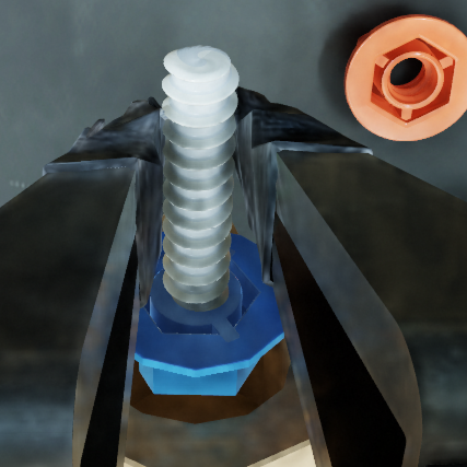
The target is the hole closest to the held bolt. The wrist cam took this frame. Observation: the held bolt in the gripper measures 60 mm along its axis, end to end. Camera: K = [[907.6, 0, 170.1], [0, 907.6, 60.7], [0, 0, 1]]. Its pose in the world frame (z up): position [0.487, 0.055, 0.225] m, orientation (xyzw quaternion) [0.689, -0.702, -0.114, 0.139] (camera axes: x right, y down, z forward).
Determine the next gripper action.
Swing the held bolt's rear end 10° away from the camera, pivoting on its leading end. Move the held bolt 1.6 mm away from the camera. Then slide it straight in.
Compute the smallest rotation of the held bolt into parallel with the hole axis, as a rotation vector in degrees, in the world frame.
[0, 10, 0]
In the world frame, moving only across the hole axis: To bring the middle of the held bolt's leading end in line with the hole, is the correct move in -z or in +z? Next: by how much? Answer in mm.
1.6 mm -z
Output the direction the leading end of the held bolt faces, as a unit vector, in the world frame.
[-0.98, 0.01, -0.18]
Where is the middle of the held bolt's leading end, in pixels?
(194, 342)
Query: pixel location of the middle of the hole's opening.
(195, 354)
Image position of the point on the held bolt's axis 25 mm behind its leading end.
(196, 238)
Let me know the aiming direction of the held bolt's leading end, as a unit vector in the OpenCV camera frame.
[0.00, 0.86, 0.51]
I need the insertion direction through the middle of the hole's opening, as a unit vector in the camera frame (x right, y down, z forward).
[0.01, 0.94, 0.35]
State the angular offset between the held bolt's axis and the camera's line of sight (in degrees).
42
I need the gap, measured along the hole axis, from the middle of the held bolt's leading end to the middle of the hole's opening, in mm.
3.9
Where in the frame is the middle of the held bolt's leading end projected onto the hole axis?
(195, 336)
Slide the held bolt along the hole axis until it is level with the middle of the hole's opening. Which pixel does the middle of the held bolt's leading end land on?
(194, 359)
